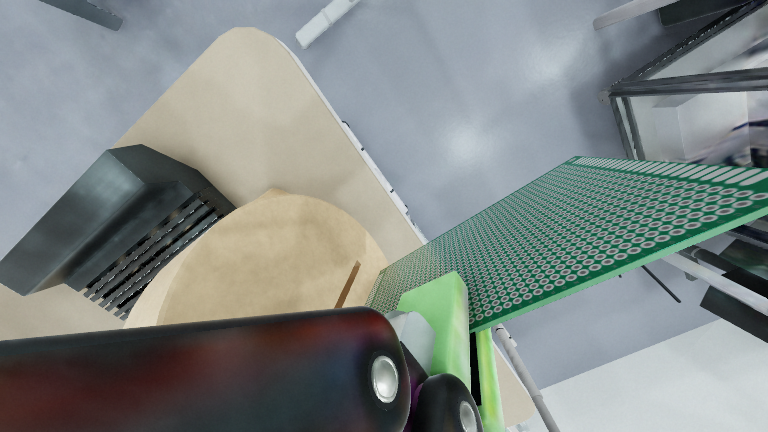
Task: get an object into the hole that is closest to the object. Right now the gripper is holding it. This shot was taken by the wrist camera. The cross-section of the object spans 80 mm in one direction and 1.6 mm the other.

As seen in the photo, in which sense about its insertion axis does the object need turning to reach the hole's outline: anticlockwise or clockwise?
anticlockwise

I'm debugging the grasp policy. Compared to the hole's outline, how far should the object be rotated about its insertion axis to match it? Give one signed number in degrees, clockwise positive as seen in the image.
-13°

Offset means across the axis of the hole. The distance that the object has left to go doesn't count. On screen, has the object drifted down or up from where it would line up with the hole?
Down

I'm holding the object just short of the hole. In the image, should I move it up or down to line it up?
up

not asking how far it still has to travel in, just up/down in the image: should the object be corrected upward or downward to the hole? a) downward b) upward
b

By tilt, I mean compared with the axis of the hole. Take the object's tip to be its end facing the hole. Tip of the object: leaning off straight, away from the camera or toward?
Toward

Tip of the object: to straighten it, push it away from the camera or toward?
Away

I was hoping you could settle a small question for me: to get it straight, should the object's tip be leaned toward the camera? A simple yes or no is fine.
No

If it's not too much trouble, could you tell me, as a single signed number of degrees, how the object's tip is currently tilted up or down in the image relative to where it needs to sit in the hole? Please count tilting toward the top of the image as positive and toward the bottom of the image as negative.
-11°
